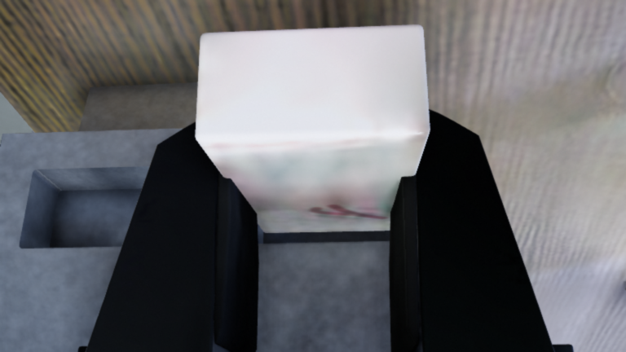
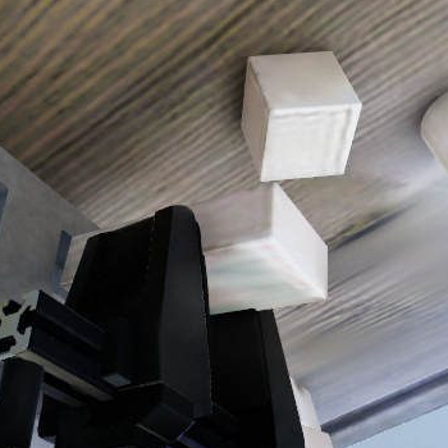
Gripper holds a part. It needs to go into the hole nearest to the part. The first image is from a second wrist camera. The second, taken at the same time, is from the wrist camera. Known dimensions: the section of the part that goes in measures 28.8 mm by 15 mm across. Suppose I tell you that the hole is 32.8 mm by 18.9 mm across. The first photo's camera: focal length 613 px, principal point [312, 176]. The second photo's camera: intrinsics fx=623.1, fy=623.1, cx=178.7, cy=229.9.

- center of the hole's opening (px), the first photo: [330, 200]
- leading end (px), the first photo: [329, 198]
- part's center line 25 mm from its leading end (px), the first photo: [324, 163]
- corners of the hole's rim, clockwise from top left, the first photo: [257, 163], [402, 159], [408, 240], [254, 243]
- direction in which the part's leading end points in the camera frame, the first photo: [0.06, 0.28, 0.96]
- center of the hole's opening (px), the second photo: [96, 287]
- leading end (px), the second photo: [100, 285]
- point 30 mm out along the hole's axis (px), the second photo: [189, 257]
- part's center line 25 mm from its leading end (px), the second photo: [175, 269]
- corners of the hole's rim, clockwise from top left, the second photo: [61, 228], [134, 284], [129, 342], [50, 290]
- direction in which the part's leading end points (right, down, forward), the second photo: [-0.83, 0.21, 0.52]
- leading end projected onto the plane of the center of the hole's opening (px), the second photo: [96, 287]
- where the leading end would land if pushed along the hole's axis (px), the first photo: [329, 200]

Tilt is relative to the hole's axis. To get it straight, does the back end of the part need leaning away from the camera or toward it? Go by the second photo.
Away from the camera

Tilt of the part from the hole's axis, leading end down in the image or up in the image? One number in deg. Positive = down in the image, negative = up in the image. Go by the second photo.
-5

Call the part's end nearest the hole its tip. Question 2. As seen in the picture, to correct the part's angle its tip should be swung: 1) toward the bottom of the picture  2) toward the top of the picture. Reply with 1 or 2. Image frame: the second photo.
1

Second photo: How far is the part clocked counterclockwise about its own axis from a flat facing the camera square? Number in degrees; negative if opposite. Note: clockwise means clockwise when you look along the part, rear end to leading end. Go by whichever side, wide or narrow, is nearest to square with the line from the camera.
-35

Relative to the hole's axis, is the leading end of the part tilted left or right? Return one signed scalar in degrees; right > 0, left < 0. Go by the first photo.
1
